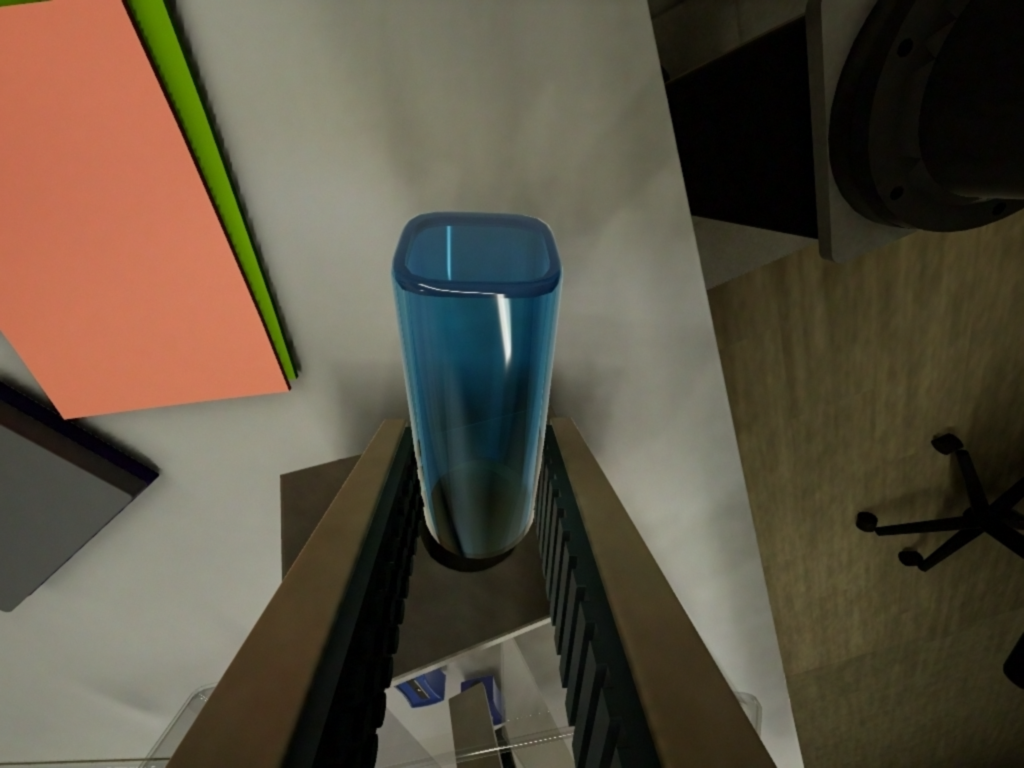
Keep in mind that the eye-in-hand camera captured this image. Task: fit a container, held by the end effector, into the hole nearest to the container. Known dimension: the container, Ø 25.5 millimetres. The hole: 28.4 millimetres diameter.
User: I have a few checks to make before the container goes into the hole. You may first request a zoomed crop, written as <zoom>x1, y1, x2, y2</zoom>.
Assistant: <zoom>170, 140, 710, 680</zoom>
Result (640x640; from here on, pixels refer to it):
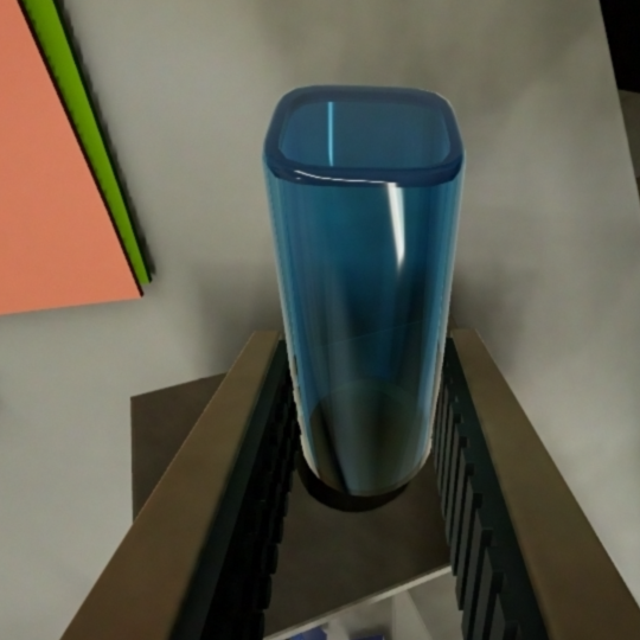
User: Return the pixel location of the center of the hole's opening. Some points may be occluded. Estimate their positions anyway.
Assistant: [357, 445]
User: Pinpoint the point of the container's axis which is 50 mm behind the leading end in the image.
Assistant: [366, 225]
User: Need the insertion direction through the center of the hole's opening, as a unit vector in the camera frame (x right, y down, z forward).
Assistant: [-0.07, 0.58, 0.81]
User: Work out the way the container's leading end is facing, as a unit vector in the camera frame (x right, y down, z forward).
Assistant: [-0.05, 0.71, 0.71]
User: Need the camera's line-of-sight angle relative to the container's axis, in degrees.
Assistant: 28°
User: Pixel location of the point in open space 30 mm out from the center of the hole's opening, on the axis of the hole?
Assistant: [355, 392]
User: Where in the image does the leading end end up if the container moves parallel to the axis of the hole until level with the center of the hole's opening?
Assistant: [367, 457]
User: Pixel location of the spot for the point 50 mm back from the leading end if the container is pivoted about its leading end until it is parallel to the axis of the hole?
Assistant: [370, 274]
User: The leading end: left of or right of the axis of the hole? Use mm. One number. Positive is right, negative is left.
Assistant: 2.2
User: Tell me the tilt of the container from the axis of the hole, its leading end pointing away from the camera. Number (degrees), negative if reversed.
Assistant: -9
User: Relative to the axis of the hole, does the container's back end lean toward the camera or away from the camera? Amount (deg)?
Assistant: Away, 9°
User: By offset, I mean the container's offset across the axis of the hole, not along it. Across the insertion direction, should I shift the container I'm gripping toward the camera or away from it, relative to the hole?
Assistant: I should shift it away from the camera.
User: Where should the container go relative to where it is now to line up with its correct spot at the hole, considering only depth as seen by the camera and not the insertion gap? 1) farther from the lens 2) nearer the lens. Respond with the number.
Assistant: 1
